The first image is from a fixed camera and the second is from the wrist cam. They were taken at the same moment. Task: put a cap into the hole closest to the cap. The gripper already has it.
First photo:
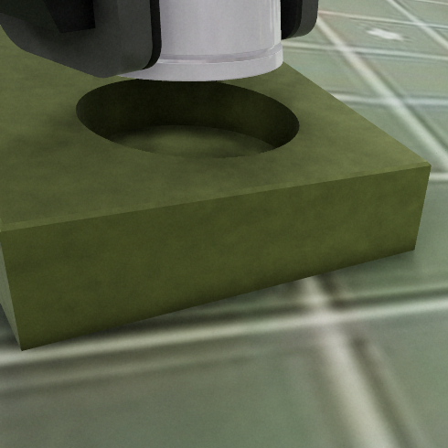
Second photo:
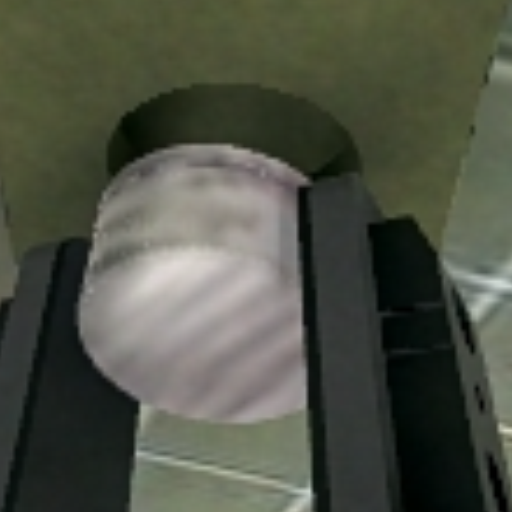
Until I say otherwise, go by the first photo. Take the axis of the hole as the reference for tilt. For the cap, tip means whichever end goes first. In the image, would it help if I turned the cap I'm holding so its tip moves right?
No
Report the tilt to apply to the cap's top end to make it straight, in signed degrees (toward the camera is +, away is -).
+5.1°
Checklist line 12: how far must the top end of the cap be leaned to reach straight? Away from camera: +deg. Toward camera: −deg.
-5.1°
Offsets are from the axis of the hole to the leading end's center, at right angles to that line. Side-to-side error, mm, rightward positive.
-2 mm
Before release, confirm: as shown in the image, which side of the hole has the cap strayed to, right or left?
Left
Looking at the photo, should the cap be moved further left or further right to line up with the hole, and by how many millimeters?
Further right, 2 mm
